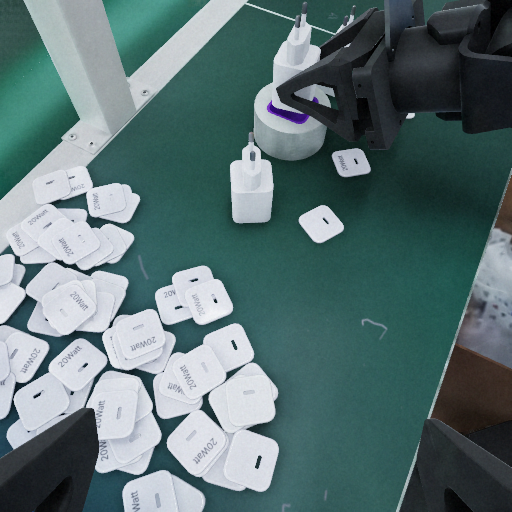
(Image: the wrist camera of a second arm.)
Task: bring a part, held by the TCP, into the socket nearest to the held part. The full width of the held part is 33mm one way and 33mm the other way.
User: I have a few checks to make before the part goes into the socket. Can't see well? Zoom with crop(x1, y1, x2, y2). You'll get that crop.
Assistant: crop(210, 0, 390, 180)
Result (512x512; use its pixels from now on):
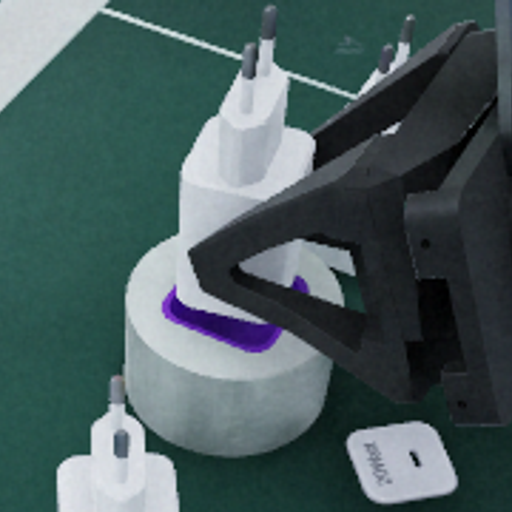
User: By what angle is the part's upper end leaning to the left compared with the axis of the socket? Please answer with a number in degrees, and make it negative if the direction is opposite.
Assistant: 1
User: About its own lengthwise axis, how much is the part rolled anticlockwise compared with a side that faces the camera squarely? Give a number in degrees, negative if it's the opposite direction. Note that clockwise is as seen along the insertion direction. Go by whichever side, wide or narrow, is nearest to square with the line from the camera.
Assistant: -13
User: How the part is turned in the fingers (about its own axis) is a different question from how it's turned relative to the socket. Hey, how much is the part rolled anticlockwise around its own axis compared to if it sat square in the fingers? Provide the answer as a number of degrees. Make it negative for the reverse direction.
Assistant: 10
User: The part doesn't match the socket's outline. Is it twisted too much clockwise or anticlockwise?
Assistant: anticlockwise
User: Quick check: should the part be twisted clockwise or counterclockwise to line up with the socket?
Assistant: clockwise
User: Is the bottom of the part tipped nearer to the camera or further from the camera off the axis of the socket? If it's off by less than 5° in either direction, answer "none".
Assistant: none
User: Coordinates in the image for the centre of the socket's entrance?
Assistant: (235, 298)
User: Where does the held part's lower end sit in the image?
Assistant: (237, 281)
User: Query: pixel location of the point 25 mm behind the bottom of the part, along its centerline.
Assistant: (243, 212)
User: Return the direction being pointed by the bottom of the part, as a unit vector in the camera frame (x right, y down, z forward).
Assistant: [0.00, 0.50, 0.87]
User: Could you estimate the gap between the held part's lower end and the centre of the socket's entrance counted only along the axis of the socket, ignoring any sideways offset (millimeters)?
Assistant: 6.8
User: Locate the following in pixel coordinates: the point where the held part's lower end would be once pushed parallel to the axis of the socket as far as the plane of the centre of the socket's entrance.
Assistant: (235, 299)
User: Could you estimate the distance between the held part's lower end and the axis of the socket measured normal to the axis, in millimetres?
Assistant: 0.4
